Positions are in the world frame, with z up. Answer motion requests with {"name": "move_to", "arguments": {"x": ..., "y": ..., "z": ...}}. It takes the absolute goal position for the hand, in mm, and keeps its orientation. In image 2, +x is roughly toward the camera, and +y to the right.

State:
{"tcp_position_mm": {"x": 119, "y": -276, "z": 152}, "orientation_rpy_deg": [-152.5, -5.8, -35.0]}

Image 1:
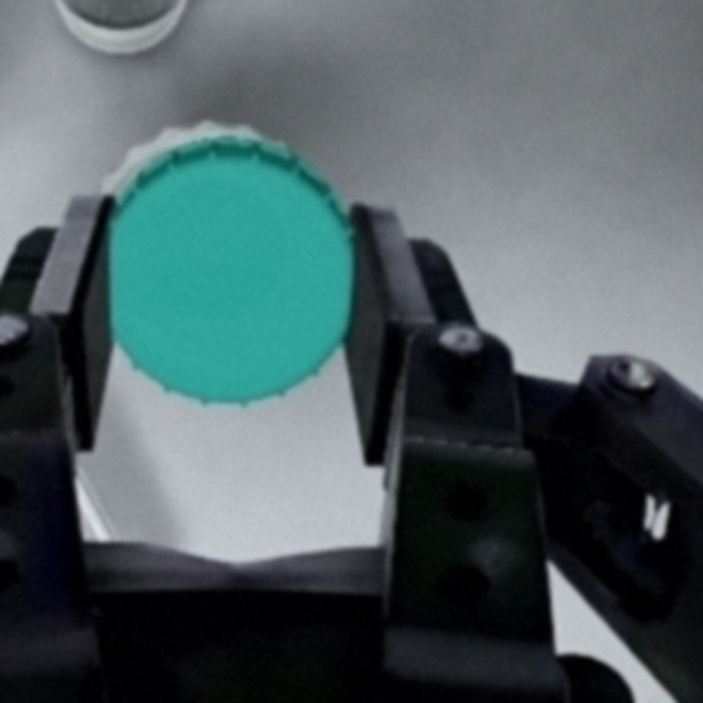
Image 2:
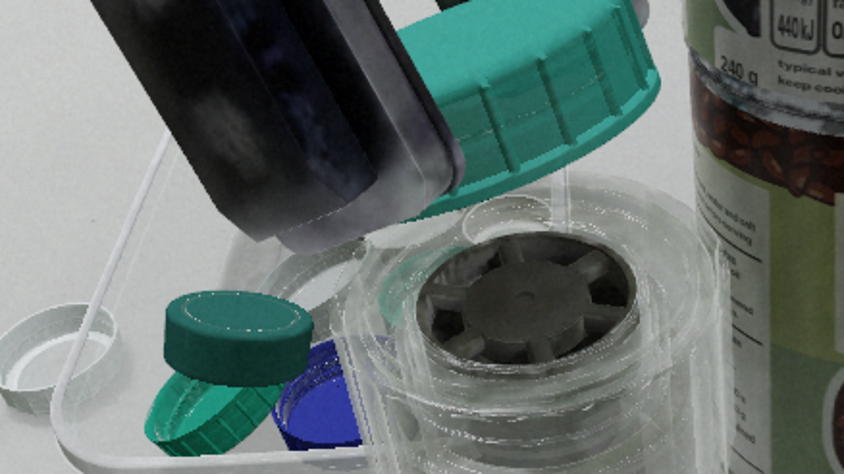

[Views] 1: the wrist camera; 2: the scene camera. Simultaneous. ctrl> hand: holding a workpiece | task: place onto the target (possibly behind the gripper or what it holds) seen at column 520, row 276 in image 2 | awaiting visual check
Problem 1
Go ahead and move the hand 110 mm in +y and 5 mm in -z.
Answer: {"name": "move_to", "arguments": {"x": 119, "y": -166, "z": 147}}

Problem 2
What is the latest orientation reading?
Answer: [-152.5, -5.8, -35.0]

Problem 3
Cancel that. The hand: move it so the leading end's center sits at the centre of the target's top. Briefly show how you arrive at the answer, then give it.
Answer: Now at {"x": 119, "y": -276, "z": 152}
Move by {"x": 1, "y": 2, "z": -19}
x: 119 + 1 = 120
y: -276 + 2 = -274
z: 152 - 19 = 133
Final answer: {"name": "move_to", "arguments": {"x": 120, "y": -274, "z": 133}}
